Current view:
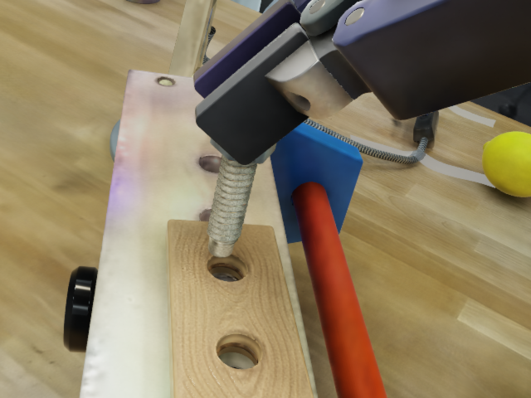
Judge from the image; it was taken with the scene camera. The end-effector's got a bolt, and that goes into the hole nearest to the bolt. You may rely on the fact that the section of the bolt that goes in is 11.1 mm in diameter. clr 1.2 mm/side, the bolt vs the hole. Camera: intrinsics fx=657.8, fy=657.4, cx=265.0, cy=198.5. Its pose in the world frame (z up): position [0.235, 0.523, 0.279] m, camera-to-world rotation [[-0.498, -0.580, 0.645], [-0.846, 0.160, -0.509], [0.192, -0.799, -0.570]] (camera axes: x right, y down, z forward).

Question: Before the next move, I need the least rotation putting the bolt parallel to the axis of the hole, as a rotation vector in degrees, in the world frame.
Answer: [-1, -1, 0]
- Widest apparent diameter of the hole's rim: 40 px
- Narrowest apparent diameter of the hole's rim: 26 px
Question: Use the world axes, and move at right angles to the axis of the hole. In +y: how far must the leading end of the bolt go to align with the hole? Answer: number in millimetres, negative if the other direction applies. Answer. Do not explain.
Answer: -1.5
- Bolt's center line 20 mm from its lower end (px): (230,203)
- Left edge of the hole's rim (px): (207,263)
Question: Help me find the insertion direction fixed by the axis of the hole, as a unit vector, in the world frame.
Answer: [0.00, 0.00, -1.00]
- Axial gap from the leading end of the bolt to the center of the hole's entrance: 4.4 mm
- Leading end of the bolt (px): (219,250)
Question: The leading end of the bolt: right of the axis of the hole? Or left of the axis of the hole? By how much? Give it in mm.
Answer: 3.7 mm left
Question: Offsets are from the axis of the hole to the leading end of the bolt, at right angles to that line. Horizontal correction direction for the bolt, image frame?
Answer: right
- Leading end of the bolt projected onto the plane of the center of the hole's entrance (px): (217,260)
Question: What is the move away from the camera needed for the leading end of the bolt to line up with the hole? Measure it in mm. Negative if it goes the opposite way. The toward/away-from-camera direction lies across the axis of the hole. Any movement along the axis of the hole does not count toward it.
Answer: -2.6
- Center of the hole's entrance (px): (227,267)
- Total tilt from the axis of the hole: 1°
